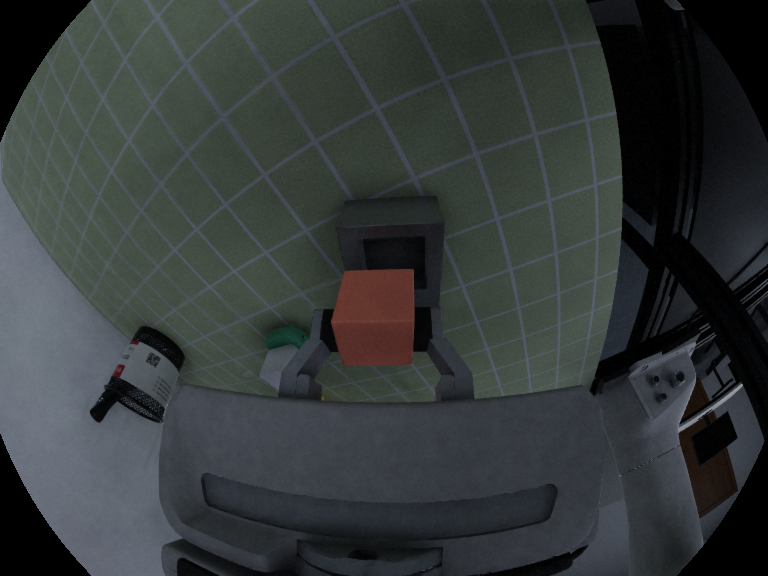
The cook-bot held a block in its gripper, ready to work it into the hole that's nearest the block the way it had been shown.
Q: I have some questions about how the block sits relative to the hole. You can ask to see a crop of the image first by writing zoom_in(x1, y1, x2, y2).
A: zoom_in(290, 220, 480, 410)
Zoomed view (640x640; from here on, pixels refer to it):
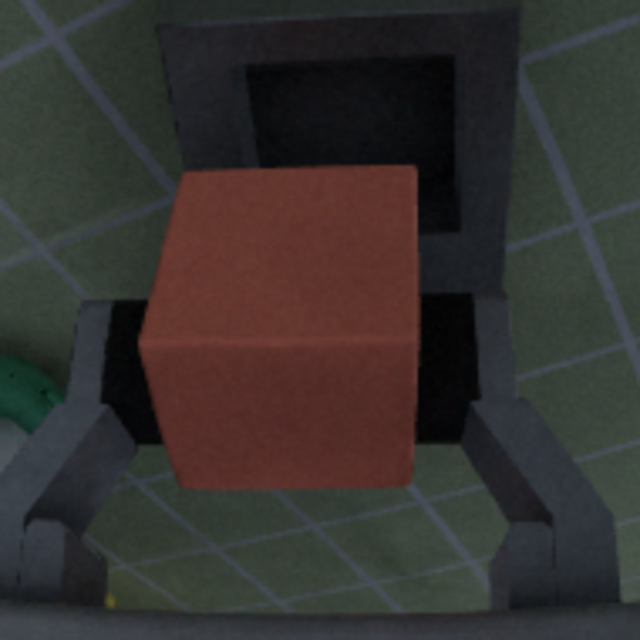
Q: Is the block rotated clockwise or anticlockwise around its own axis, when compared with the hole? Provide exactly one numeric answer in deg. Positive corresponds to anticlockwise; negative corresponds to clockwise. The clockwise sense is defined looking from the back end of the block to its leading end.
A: -2
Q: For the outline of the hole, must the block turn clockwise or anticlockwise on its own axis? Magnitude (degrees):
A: 2° anticlockwise
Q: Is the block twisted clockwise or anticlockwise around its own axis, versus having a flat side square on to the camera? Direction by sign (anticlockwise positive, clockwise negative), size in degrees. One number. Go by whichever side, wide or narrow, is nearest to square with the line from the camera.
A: 6
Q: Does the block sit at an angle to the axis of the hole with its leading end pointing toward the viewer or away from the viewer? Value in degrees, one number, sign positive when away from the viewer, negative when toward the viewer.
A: -1
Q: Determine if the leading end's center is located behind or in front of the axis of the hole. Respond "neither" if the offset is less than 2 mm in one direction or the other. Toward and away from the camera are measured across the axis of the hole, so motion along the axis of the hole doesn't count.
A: Behind
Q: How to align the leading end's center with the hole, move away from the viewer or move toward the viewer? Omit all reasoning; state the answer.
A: Toward
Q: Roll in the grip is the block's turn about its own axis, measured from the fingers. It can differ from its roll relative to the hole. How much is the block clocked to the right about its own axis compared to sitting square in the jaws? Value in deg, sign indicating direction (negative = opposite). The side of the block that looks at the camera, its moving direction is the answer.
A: 1
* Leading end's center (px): [304, 251]
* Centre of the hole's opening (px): [352, 154]
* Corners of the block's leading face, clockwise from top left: [180, 166], [416, 163], [410, 324], [210, 324]
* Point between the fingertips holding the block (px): [295, 306]
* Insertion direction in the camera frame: [0.03, -0.67, 0.74]
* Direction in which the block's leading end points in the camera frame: [0.04, -0.69, 0.72]
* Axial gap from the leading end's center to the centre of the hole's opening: 17.1 mm
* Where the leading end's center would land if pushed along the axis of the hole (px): [307, 182]
